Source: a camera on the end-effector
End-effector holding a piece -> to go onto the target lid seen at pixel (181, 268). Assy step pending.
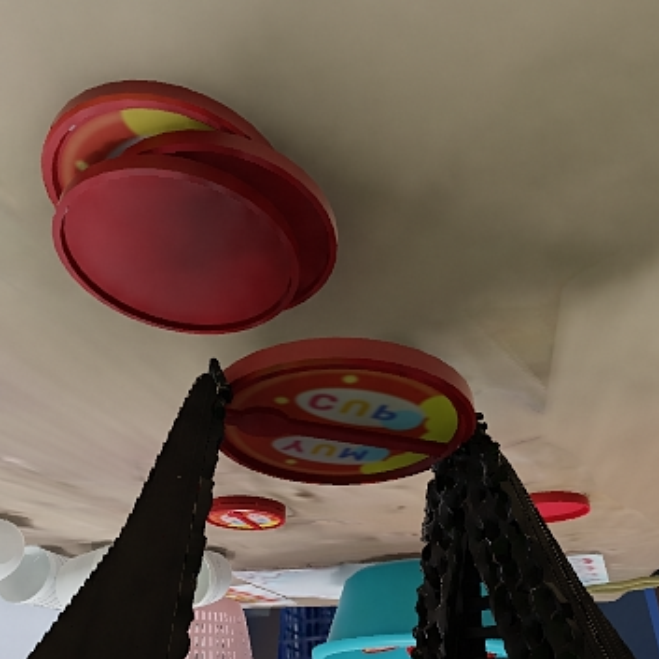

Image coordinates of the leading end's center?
(339, 416)

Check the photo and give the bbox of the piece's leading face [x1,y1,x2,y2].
[206, 337, 473, 468]

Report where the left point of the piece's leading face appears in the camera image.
(205, 404)

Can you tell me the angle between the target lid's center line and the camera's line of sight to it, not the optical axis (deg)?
51

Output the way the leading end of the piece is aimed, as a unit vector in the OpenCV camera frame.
[0.00, -0.85, 0.53]

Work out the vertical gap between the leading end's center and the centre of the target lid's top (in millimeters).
32.5

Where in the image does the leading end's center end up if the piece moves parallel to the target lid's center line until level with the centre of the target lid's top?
(340, 283)

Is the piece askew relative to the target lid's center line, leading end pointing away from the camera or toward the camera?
Away

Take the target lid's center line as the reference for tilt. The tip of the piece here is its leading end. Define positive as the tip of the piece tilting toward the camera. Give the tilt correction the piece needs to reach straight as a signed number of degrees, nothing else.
3
